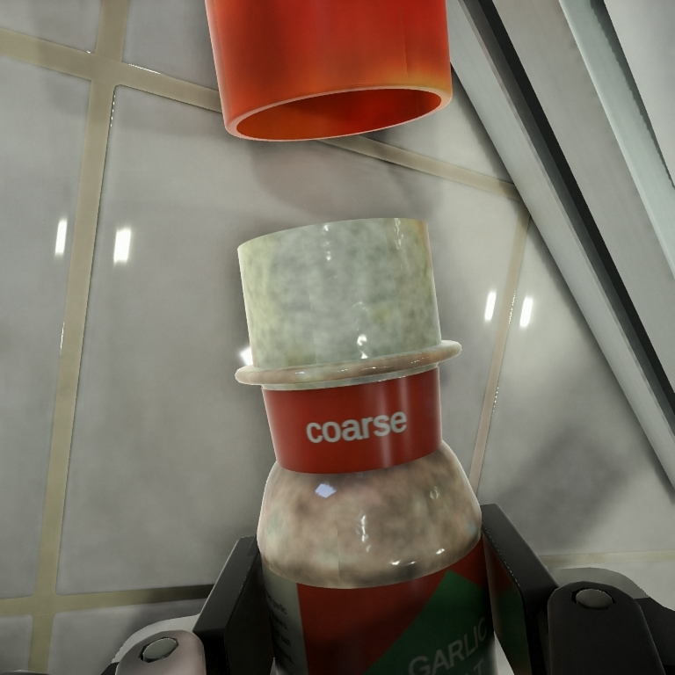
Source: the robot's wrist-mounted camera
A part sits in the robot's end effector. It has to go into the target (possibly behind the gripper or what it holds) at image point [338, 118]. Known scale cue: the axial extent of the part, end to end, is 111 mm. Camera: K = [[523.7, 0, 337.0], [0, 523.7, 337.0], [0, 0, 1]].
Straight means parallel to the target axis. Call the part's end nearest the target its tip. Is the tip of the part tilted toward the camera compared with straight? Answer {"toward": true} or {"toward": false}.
{"toward": false}
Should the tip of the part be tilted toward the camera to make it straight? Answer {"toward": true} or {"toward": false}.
{"toward": true}
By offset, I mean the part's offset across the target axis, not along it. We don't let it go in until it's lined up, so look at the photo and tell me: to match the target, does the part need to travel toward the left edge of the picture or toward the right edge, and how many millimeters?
Toward the right edge, 4.0 mm
